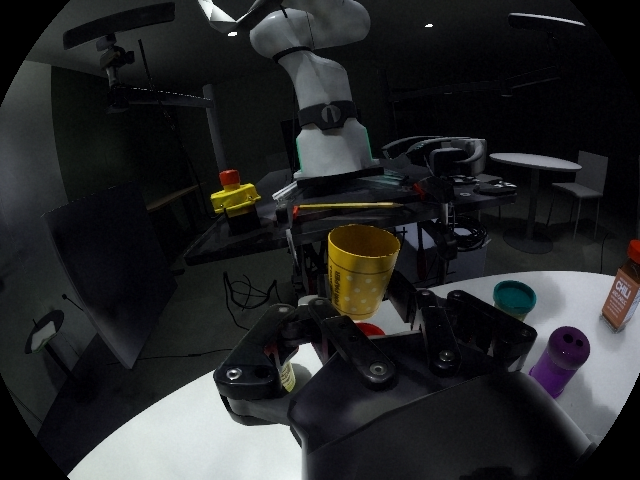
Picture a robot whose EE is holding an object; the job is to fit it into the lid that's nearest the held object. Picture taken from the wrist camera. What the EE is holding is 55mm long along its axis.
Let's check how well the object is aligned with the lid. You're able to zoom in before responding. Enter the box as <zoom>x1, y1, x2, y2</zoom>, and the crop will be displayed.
<zoom>280, 220, 480, 420</zoom>
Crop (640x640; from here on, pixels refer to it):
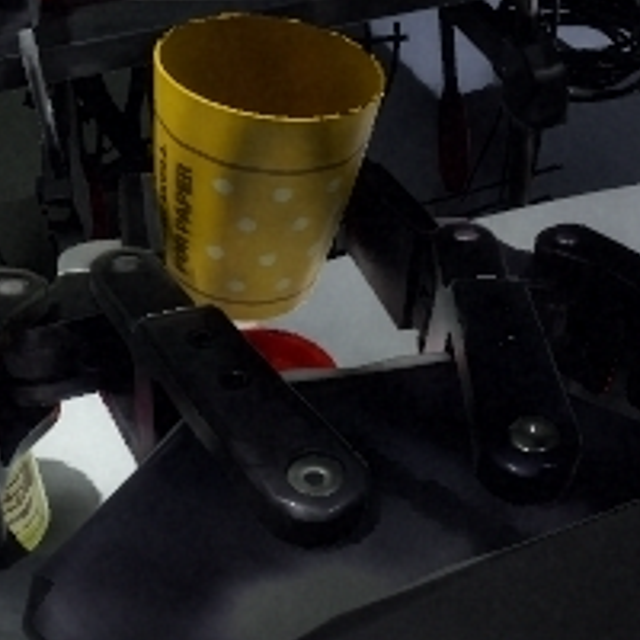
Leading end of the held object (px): (237, 270)
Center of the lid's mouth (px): (246, 393)
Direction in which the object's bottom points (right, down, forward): [-0.05, 0.89, 0.45]
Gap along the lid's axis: 38 mm
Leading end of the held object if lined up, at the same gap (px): (233, 287)
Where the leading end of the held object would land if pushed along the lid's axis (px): (250, 376)
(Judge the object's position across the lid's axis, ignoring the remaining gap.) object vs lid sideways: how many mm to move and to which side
1 mm, left
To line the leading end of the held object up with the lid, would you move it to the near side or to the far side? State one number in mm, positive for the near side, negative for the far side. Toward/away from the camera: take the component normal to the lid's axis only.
6
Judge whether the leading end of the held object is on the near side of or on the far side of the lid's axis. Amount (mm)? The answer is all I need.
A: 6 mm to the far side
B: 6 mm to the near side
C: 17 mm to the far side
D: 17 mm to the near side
A
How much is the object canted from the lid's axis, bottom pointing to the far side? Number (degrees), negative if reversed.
3
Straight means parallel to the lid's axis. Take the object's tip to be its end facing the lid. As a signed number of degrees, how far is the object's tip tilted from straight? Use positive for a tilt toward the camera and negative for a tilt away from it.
-3°
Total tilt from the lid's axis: 13 degrees
